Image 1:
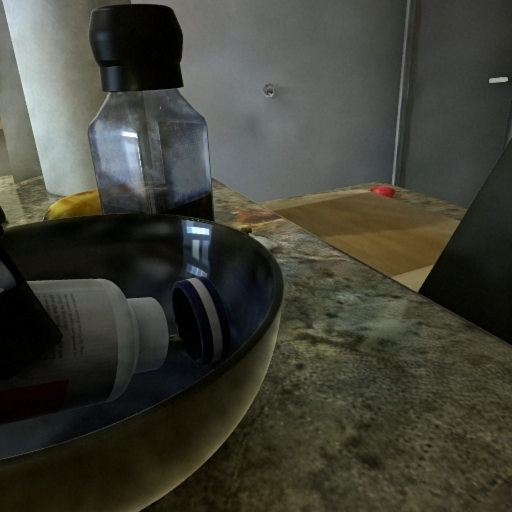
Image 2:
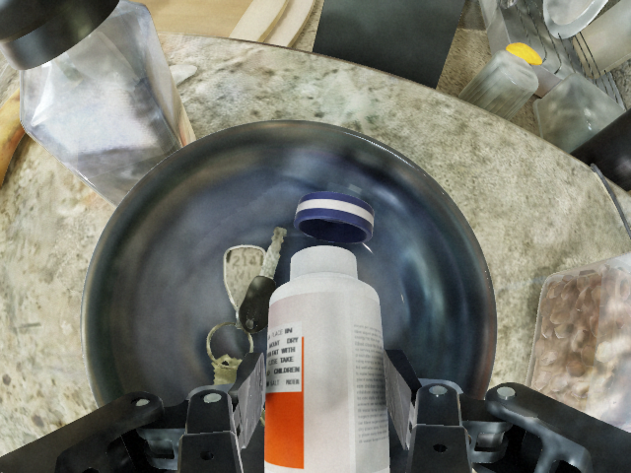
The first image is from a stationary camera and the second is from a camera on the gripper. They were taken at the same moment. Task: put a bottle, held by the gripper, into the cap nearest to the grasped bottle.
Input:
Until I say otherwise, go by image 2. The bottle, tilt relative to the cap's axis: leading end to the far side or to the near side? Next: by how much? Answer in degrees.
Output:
Far side, 15.6°
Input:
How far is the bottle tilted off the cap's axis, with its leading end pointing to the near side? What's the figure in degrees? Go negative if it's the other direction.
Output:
-15.6
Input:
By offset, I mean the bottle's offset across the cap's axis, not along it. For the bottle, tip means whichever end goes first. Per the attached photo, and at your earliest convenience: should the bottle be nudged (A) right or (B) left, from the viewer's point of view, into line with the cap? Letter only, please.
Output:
A
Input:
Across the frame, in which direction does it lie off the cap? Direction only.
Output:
left
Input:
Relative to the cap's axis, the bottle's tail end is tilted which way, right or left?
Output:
Right
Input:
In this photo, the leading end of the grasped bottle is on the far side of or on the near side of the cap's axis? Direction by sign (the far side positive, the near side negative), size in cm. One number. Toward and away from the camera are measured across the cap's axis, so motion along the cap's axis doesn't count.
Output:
0.0
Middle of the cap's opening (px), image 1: [186, 324]
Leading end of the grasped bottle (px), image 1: [150, 333]
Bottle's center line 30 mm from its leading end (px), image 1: [81, 341]
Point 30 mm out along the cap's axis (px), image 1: [119, 345]
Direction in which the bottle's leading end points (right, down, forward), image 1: [0.77, -0.01, 0.64]
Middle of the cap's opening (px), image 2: [332, 231]
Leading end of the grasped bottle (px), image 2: [323, 262]
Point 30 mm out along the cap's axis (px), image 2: [322, 291]
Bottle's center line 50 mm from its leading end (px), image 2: [325, 366]
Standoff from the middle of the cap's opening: 1.6 cm
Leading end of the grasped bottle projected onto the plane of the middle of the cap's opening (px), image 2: [328, 231]
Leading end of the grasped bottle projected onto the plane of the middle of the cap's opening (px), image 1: [184, 322]
